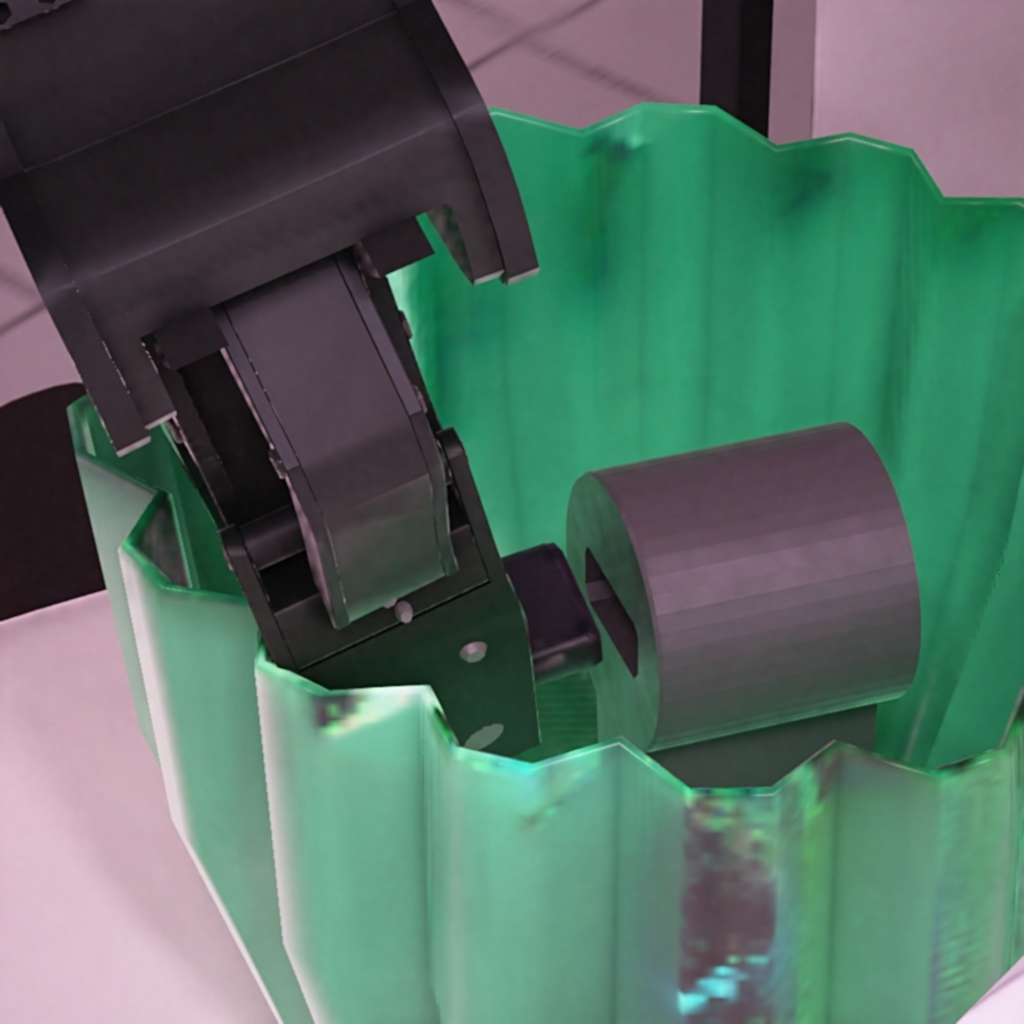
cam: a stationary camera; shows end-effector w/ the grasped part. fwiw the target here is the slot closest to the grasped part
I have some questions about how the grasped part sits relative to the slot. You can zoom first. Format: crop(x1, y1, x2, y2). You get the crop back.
crop(450, 390, 750, 690)
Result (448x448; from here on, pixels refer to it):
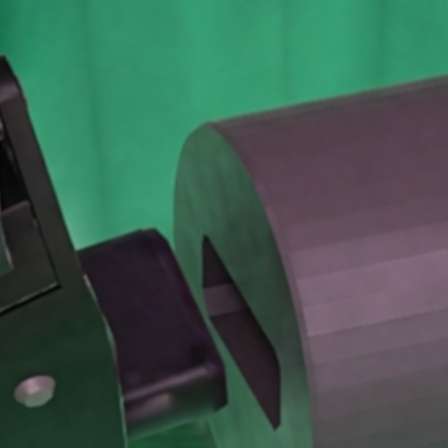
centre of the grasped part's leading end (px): [199, 314]
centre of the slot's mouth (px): [240, 332]
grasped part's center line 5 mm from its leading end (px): [148, 330]
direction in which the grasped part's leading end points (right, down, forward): [0.94, -0.30, 0.17]
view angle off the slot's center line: 74.5 degrees
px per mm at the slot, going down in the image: 10.9
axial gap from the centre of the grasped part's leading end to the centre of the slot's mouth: 2.5 mm
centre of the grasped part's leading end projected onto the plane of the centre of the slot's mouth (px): [224, 309]
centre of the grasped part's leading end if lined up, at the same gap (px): [215, 338]
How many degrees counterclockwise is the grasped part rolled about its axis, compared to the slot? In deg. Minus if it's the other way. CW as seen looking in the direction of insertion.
-13.2
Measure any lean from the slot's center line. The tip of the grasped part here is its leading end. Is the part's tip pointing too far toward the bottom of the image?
No
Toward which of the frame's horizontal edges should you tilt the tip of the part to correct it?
Toward the bottom edge
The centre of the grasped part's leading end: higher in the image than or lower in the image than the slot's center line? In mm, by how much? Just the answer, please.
higher, 2.5 mm
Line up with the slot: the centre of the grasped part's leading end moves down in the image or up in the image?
down
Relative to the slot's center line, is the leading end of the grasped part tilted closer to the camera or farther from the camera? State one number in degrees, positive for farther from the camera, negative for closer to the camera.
-4.9
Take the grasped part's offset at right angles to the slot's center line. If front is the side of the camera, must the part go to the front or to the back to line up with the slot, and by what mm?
To the front, 3.8 mm.
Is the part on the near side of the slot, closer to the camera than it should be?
No
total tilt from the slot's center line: 8.1 degrees
